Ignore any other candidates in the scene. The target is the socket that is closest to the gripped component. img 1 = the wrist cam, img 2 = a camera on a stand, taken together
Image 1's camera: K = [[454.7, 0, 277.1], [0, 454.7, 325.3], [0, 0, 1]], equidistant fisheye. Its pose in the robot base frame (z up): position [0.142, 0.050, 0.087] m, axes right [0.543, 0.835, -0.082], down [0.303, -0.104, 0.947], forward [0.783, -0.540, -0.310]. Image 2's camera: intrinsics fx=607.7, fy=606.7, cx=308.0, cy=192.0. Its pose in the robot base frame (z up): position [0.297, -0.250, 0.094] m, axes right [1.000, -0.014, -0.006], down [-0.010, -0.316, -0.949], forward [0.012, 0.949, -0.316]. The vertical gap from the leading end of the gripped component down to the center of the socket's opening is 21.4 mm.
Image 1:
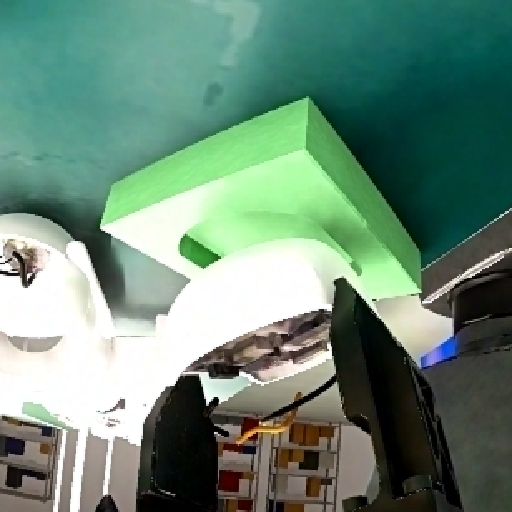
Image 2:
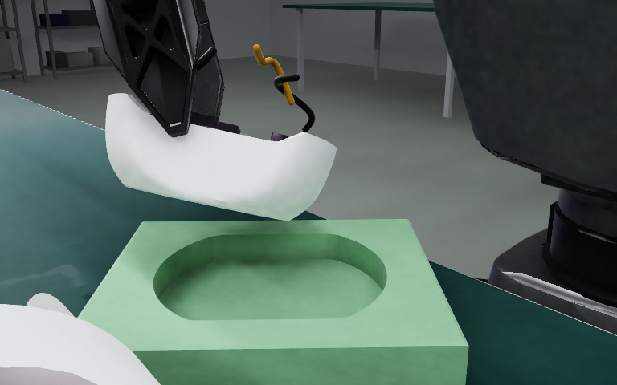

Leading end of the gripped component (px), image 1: (257, 283)
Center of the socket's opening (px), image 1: (271, 261)
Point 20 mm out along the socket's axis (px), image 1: (267, 304)
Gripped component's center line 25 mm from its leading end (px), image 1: (279, 345)
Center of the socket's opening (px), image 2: (271, 270)
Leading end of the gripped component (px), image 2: (208, 203)
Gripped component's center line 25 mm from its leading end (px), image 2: (223, 136)
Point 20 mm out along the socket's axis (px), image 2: (269, 217)
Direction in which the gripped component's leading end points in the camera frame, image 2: [-0.21, 0.98, -0.04]
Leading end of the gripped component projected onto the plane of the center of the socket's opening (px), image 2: (211, 258)
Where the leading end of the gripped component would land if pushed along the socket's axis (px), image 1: (262, 233)

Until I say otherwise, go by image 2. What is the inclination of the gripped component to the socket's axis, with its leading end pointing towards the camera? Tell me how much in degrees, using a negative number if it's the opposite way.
19

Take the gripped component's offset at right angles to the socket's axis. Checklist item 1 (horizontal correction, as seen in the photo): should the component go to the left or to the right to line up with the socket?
Right

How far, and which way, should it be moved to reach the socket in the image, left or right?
21.1 mm right

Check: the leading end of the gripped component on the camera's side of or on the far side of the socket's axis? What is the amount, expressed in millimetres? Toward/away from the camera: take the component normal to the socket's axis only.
13.4 mm to the far side

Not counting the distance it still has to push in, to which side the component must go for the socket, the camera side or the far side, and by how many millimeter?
To the camera side, 13.4 mm.

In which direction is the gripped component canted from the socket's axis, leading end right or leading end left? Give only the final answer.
Left
